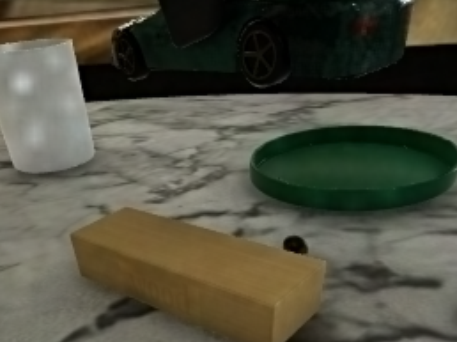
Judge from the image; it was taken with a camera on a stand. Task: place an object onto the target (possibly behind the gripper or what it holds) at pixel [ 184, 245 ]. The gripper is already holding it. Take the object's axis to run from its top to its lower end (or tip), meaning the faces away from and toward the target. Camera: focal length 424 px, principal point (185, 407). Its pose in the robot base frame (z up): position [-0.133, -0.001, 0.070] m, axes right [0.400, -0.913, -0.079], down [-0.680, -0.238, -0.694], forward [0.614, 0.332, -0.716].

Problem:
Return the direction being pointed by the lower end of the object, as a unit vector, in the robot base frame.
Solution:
[0.01, -0.01, -1.00]
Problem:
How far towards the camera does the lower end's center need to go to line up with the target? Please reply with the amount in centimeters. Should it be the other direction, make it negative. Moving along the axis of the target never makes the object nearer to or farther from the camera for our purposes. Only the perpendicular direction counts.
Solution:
1.19
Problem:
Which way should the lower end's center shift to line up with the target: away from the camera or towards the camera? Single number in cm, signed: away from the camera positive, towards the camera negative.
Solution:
-1.19
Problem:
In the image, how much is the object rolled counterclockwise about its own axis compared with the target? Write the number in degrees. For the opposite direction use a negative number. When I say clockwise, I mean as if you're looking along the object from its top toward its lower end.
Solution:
-6
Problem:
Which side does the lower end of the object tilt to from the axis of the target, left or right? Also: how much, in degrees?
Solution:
Right, 1°
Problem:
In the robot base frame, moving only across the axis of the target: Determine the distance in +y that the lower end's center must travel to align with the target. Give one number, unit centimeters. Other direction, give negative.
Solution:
0.62
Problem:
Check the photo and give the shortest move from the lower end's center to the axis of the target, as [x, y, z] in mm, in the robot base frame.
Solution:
[-15.6, 6.2, 0.0]
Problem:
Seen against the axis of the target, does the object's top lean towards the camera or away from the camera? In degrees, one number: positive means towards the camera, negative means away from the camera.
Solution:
0
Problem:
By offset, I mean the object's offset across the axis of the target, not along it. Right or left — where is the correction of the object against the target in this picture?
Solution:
Left
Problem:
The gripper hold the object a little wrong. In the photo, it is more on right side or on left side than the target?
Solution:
Right side
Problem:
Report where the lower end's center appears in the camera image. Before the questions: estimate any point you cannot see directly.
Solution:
(222, 72)
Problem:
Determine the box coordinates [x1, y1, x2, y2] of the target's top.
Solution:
[66, 205, 329, 307]
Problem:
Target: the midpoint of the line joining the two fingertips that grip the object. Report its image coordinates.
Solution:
(247, 25)
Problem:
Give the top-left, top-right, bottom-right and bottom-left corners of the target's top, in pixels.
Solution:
(66, 233), (125, 205), (329, 260), (274, 307)
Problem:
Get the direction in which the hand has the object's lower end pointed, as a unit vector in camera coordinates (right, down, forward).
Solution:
[0.10, 0.69, 0.72]
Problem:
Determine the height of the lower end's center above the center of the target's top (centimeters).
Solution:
3.62 cm
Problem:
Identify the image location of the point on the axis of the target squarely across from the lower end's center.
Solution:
(171, 87)
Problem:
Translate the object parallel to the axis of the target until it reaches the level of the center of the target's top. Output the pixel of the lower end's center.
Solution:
(224, 224)
